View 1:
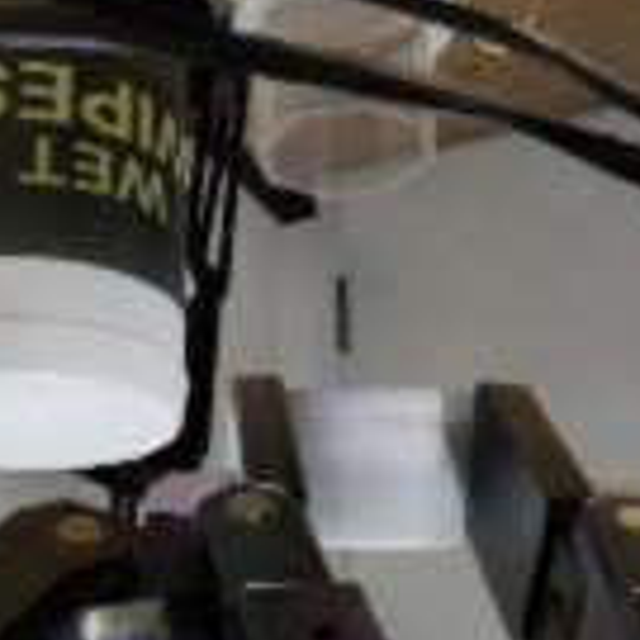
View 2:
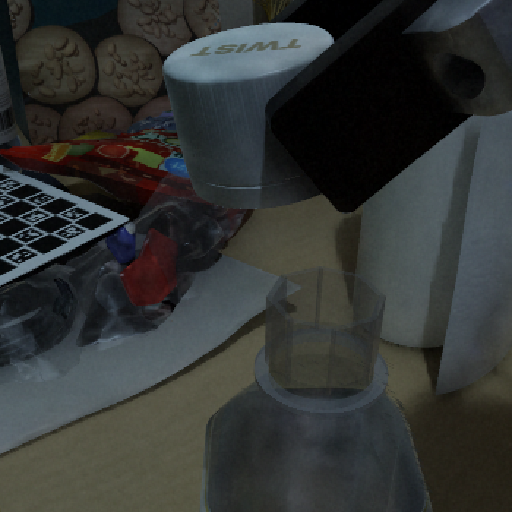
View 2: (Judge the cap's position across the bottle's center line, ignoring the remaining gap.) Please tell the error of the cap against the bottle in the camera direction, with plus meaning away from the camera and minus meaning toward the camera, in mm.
-6.5 mm
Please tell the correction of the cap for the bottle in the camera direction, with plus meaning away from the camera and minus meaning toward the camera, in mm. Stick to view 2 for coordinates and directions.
+6.5 mm
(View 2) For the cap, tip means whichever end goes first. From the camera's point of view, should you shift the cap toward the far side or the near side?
The far side
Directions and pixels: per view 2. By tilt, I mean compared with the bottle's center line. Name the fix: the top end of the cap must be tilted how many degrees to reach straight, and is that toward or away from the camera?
3.5 degrees away from the camera
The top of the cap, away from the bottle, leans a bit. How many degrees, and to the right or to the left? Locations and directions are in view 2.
13.5° to the left
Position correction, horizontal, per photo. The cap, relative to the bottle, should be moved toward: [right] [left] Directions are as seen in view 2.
Right
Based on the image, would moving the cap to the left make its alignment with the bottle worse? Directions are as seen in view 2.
Yes
